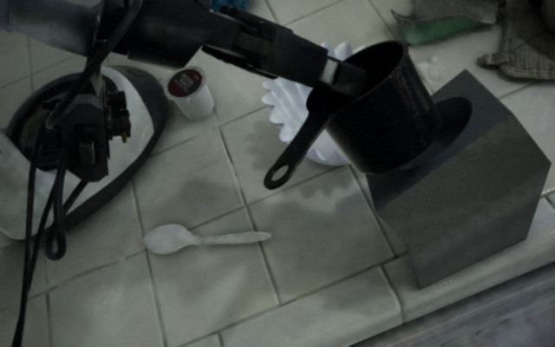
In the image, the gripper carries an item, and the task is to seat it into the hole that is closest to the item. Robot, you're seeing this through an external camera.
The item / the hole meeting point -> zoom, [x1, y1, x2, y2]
[290, 30, 550, 290]
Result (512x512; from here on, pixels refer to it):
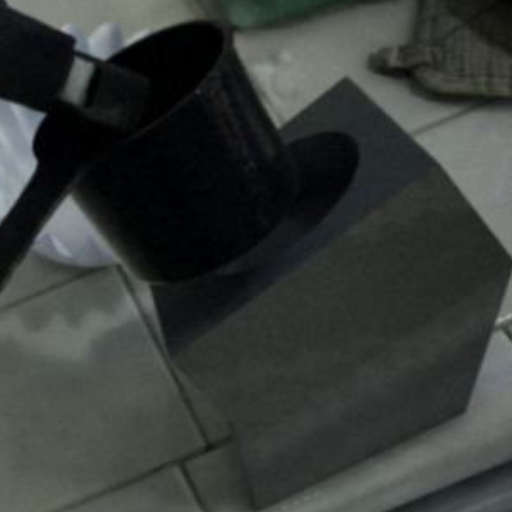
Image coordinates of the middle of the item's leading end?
(210, 221)
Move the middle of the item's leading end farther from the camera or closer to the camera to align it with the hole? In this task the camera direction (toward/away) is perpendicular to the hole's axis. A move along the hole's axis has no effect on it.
Farther
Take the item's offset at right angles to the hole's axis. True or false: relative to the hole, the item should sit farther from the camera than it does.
True
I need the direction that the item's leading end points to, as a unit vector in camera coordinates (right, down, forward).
[0.56, 0.72, 0.42]
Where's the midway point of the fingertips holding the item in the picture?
(129, 103)
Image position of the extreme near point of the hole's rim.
(304, 236)
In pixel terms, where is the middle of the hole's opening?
(271, 202)
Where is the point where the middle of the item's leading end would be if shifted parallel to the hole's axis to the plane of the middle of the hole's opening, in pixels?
(239, 253)
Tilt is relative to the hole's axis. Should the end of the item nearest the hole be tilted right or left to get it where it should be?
right
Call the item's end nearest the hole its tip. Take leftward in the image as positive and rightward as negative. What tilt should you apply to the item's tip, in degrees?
-8°
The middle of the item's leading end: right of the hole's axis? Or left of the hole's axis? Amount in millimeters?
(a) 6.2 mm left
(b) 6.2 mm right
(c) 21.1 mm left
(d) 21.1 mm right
c
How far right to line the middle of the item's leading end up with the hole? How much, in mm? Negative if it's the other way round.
21.1
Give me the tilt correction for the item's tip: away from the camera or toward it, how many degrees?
Toward the camera, 5°
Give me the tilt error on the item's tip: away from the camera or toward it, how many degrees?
Away from the camera, 5°
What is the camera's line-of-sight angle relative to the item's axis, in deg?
61°
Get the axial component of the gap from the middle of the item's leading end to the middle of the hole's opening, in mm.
17.5 mm
